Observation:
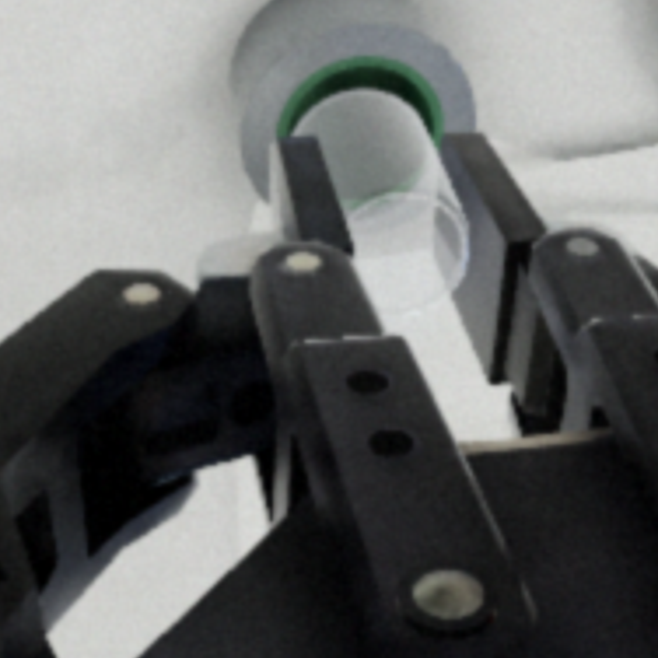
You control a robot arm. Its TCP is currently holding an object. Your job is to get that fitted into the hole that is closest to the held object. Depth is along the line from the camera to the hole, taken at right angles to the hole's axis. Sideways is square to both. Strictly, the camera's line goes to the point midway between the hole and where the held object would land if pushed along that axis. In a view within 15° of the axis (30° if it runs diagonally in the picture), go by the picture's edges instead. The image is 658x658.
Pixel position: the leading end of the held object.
[358, 157]
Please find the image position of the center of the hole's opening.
[361, 135]
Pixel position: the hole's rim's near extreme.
[335, 72]
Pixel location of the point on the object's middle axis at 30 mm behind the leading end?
[393, 242]
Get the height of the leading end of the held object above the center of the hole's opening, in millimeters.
7.3 mm
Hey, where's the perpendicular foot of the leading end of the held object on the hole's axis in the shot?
[369, 154]
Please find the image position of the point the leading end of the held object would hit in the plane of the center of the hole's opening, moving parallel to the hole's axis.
[351, 138]
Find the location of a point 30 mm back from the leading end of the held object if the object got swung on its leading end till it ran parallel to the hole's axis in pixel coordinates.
[397, 256]
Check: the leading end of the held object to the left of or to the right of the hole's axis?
left
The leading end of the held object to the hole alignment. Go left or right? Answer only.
right
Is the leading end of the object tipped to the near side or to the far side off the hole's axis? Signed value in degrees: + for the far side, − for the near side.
5
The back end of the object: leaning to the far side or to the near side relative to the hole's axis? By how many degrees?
near side, 5°
